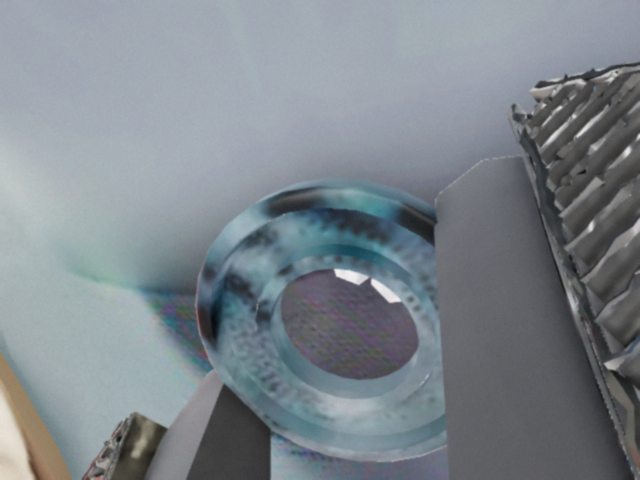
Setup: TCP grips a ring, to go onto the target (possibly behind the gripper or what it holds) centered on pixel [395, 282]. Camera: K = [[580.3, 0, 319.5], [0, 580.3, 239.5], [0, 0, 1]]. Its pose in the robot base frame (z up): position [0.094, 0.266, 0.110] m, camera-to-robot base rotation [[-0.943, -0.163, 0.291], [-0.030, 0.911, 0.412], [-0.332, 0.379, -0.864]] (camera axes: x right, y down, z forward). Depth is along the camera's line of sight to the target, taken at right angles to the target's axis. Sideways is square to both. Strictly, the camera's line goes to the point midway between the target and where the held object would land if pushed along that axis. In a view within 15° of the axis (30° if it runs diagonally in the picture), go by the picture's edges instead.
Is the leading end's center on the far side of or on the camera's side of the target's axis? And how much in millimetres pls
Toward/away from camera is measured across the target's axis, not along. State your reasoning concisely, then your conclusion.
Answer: Leading end at (349, 319), target at (395, 282)
Gap along the axis ≈ 19.7 mm
Pushed straight on, it lands at (379, 267)
Its miss has a component of 5.6 px towards the camera
Scale that way ≈ 4.66 px/mm
Offset = 5.6 / 4.66 = 1.2 mm
So: camera's side, 1.2 mm
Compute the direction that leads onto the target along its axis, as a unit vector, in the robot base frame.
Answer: [0.00, 0.00, -1.00]
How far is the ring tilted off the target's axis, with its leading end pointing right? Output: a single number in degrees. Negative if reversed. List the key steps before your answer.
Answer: Leading end at (349, 319)
10 mm back along its center line: (333, 356)
If it were straight, that would be at (329, 354)
The difference has a component of 4.7 px right
At about 7.04 px/mm, that's 4.7 / 7.04 = 0.7 mm
Its tail end leans asin(0.7 / 10) = 4° that way, so its leading end points left
So: -4
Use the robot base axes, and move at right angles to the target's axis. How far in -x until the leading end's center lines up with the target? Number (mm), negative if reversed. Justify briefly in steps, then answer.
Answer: Move right ≈ 3.8 mm, along [-0.94, 0.35, 0.00]
Move away from the camera ≈ 1.2 mm, along [0.35, 0.94, 0.00]
x: 3.8 × -0.94 + 1.2 × 0.35 = -3.2 mm
So: 3.2
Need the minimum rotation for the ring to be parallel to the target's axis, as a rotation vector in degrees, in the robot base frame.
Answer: [1, 4, 0]
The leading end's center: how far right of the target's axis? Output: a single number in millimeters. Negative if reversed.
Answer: -3.8
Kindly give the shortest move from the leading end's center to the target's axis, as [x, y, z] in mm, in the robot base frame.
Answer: [-3.1, 2.5, 0.0]
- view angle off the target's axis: 30°
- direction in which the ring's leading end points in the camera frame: [0.27, -0.40, 0.87]
